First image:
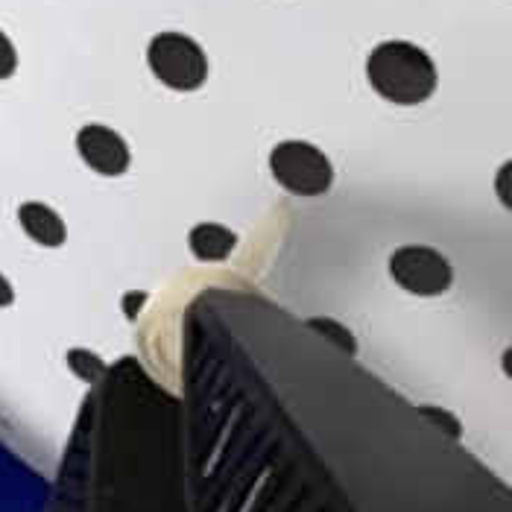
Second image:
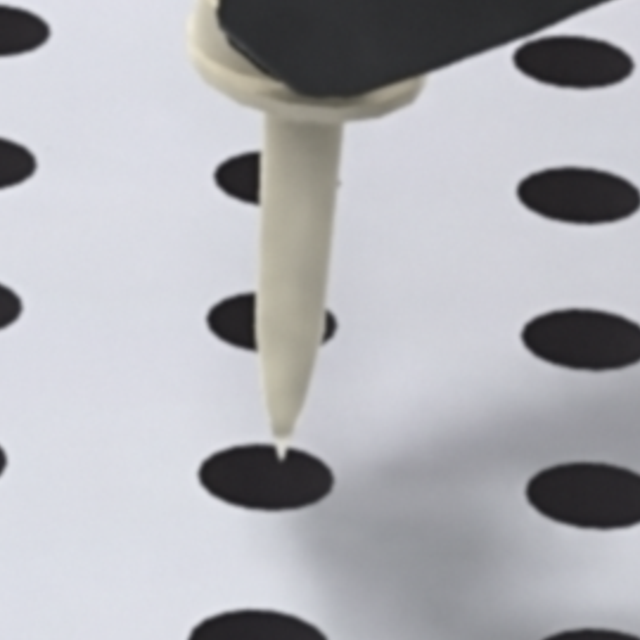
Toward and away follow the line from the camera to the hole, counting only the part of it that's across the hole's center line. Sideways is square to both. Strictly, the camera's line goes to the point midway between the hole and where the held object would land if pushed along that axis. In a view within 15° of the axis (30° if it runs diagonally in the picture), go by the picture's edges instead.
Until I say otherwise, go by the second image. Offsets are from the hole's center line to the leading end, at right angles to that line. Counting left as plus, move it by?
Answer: 1.0 mm

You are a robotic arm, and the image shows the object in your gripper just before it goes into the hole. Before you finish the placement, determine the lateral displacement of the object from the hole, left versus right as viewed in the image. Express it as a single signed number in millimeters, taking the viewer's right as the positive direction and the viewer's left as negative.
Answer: +1.0 mm

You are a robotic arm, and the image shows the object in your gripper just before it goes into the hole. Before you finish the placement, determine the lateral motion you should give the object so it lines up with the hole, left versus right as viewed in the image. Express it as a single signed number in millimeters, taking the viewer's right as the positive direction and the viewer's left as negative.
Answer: -1.0 mm

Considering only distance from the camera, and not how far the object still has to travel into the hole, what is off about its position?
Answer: It is too close to the camera

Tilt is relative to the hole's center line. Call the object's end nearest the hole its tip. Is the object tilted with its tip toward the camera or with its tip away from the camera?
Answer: It's tilted 3° with its tip toward the camera.

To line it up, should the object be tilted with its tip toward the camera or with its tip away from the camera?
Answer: Tilt it 3° with its tip away from the camera.

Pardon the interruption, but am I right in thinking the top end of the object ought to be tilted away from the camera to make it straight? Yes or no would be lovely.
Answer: No
